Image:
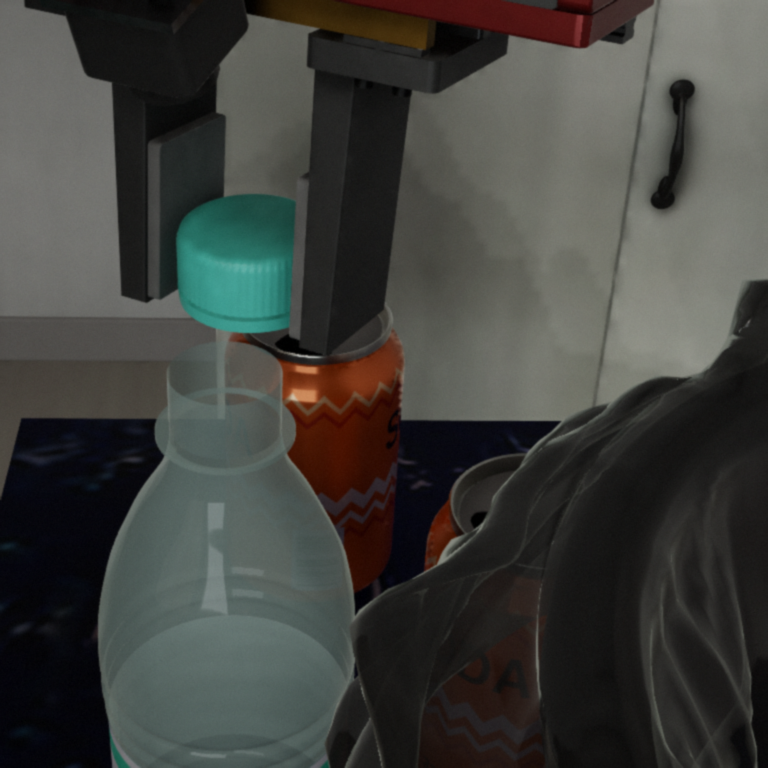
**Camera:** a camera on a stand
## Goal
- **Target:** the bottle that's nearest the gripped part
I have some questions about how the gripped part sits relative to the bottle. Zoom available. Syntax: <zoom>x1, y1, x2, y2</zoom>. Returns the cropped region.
<zoom>0, 130, 410, 540</zoom>
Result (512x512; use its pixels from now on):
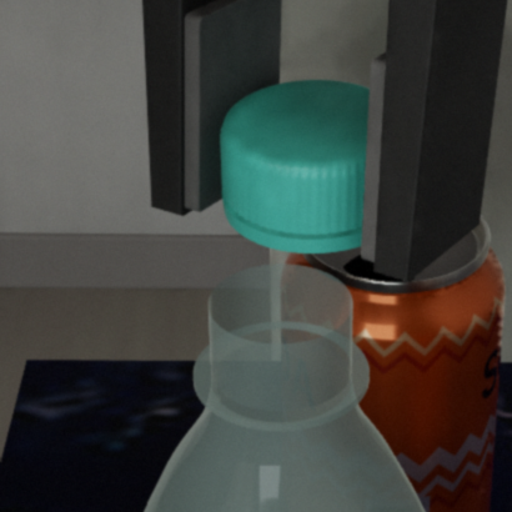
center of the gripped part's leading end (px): (317, 201)
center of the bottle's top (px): (281, 368)
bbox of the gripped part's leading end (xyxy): [224, 153, 410, 253]
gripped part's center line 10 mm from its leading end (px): (314, 153)
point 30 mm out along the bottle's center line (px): (279, 228)
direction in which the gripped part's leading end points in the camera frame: [-0.01, 0.81, 0.59]
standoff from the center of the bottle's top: 28.2 mm
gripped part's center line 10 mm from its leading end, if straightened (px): (317, 152)
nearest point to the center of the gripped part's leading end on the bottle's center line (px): (279, 237)
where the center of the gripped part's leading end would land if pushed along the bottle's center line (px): (317, 331)
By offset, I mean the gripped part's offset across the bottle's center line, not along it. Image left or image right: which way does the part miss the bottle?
Image right
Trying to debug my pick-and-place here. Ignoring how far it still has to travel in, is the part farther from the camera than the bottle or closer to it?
Farther
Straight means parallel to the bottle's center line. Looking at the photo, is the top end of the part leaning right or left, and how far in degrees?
Left, 2°
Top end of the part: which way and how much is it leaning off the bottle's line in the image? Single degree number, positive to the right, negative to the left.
-2°
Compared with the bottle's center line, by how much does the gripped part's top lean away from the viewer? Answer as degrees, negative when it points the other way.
-2
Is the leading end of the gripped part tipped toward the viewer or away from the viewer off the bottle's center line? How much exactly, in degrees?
away, 2°
